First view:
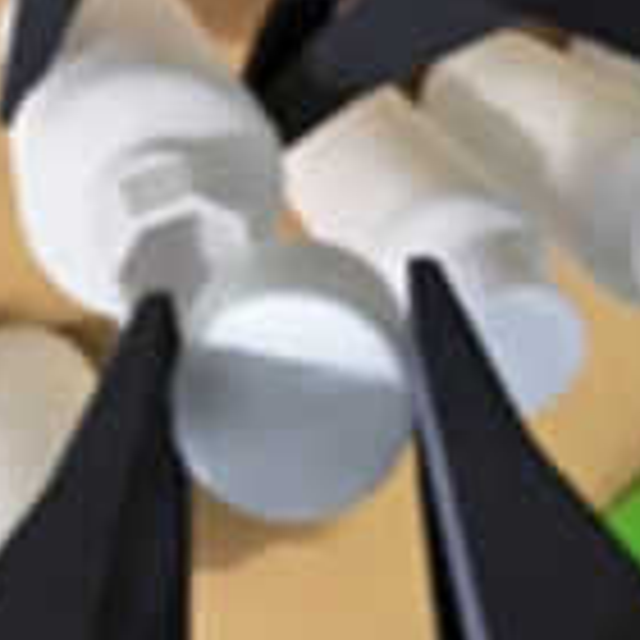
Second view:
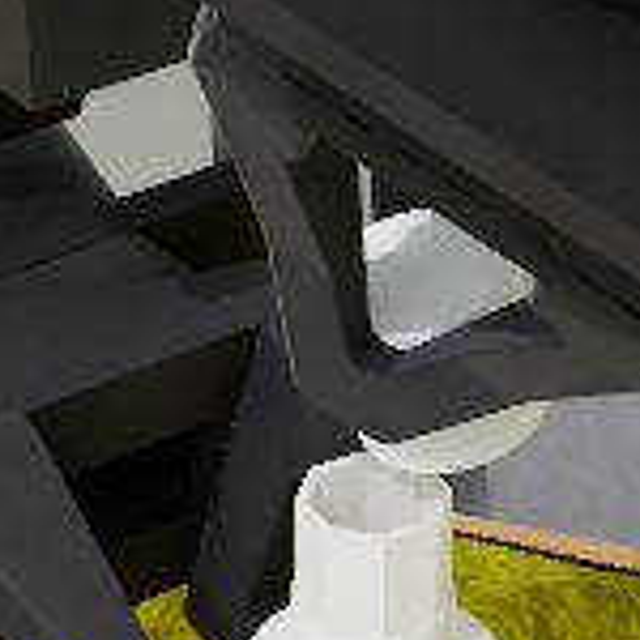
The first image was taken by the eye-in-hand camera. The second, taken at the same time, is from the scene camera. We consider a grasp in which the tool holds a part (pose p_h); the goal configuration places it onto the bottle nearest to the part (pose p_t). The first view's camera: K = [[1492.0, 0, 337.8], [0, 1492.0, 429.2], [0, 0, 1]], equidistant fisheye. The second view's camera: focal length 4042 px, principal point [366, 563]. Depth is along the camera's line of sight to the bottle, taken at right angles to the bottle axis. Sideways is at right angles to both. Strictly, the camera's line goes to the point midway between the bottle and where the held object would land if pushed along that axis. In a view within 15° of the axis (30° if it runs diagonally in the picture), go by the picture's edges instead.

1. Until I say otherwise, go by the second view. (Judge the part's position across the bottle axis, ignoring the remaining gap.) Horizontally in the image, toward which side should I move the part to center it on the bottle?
The left.
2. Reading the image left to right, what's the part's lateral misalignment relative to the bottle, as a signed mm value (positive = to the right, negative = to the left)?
+10.1 mm
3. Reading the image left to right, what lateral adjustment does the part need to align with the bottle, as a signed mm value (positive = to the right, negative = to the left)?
-10.1 mm
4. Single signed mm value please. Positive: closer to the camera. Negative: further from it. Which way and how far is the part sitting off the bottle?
-6.6
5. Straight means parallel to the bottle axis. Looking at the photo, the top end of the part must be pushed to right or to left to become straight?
right
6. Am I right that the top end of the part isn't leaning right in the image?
Yes
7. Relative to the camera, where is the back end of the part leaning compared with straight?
Toward the camera
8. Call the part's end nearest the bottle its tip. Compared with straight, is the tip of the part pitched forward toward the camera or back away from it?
The tip is pitched back away from the camera.
